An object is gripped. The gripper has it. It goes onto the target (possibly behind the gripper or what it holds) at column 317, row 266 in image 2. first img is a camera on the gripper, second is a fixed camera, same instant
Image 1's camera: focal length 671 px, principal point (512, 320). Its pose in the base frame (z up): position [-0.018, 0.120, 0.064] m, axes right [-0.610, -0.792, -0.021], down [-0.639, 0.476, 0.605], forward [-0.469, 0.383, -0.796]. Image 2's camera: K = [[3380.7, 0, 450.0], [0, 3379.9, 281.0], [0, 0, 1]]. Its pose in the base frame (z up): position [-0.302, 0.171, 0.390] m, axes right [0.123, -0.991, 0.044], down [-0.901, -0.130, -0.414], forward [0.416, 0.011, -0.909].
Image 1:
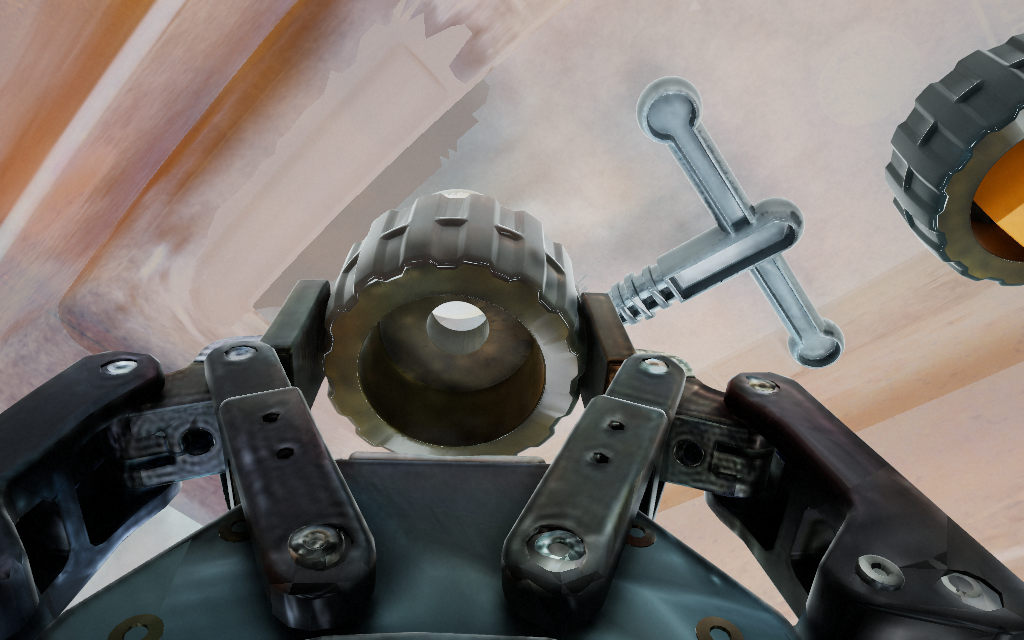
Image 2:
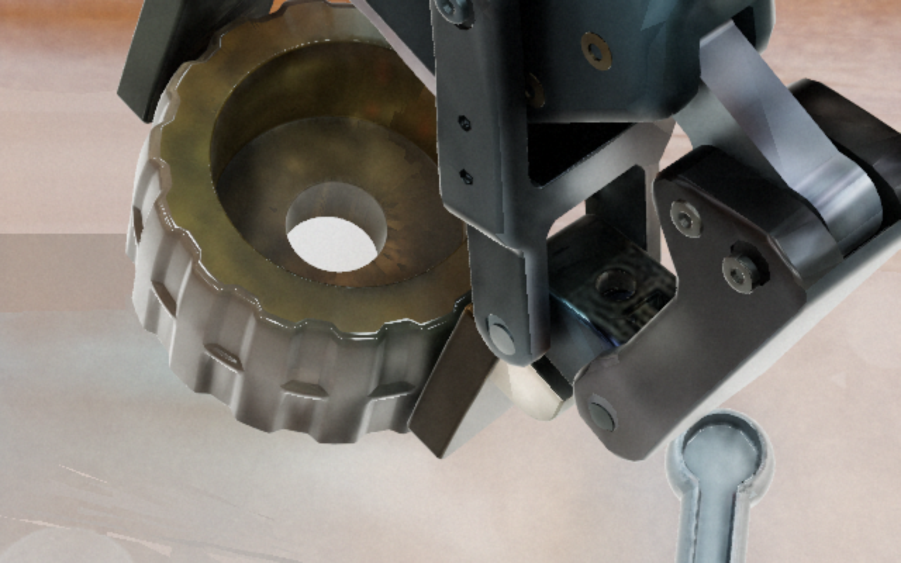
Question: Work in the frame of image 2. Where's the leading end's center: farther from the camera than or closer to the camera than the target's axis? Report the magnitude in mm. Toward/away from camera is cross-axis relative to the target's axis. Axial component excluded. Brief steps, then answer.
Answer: Image 2: leading end at (328, 263), target at (317, 266)
Image 1: leading end at (460, 303), target at (452, 290)
Let g be the gap along the axis, d the offset away from image 2's camera, and s the offset to the right in image 2
s ≈ 1.7 mm
In image 2 it looks 0.5 mm out along the axis: 0.42 g + 0.91 d = 0.5
In image 1 it looks 3.0 mm out along the axis: 0.58 g - 0.47 d - 0.67 s = 3.0
Solving: g = 5.5 mm, d = -2.0 mm
So: closer, 2.0 mm
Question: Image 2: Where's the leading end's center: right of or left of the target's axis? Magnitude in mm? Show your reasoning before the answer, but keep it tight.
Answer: Leading end at (328, 263), target at (317, 266)
Gap along the axis ≈ 5.6 mm
Pushed straight on, it lands at (327, 279)
Its miss has a component of 10.9 px right
Scale that way ≈ 6.53 px/mm
Offset = 10.9 / 6.53 = 1.7 mm
So: right, 1.7 mm
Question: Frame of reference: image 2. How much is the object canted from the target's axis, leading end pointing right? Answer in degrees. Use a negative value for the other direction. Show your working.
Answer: Leading end at (328, 263)
30 mm back along its center line: (349, 166)
If it were straight, that would be at (330, 176)
The difference has a component of 18.8 px right
At about 6.96 px/mm, that's 18.8 / 6.96 = 2.7 mm
Its rear end leans asin(2.7 / 30) = 5° that way, so its leading end points left
So: -5
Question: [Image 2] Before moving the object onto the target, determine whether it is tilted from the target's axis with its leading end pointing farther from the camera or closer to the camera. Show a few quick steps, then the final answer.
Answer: If it were straight, the object would be seen about 25° from end-on
It's seen about 28° from end-on
Its rear end leans 28 - 25 = 3° farther from the camera, so its leading end points closer to the camera
So: closer
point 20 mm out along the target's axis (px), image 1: (445, 338)
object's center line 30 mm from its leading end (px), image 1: (452, 372)
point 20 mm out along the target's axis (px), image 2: (318, 210)
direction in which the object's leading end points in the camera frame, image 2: [-0.13, 0.46, 0.88]
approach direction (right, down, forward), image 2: [-0.04, 0.41, 0.91]
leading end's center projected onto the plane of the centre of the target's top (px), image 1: (462, 291)
